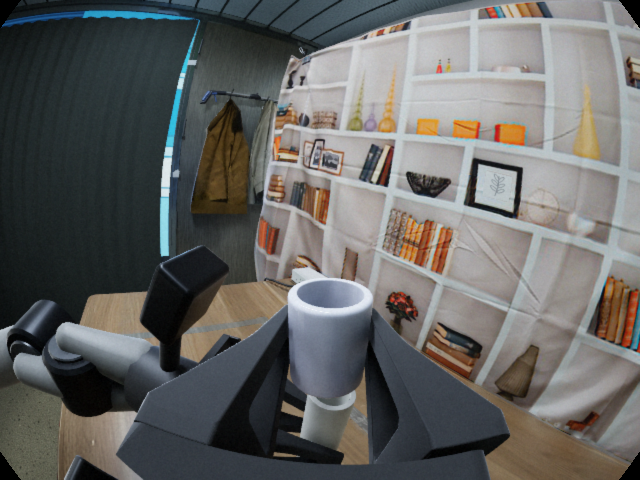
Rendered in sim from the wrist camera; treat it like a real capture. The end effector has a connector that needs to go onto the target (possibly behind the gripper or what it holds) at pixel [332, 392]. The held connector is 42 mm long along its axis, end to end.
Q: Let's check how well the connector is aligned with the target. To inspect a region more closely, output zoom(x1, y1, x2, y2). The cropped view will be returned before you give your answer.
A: zoom(240, 270, 450, 480)
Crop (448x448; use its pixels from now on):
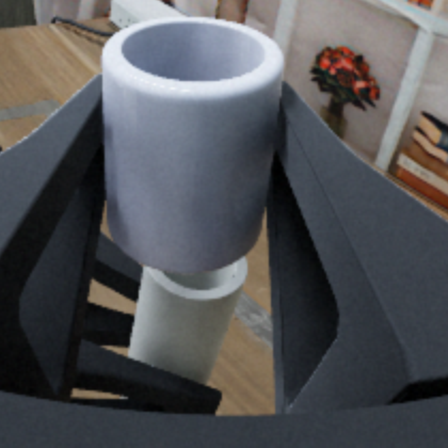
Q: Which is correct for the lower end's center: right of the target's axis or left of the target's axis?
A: Left
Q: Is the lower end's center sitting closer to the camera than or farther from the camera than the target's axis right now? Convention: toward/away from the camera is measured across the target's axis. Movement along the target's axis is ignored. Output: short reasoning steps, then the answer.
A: Lower end at (184, 221), target at (197, 261)
Gap along the axis ≈ 21.9 mm
Pushed straight on, it lands at (170, 284)
Its miss has a component of 28.6 px closer to the camera
Scale that way ≈ 2.84 px/mm
Offset = 28.6 / 2.84 = 10.1 mm
Final answer: Closer
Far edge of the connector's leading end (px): (195, 177)
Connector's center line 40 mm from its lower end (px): (193, 58)
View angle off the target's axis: 44°
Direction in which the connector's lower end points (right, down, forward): [-0.03, 0.97, 0.23]
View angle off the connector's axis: 48°
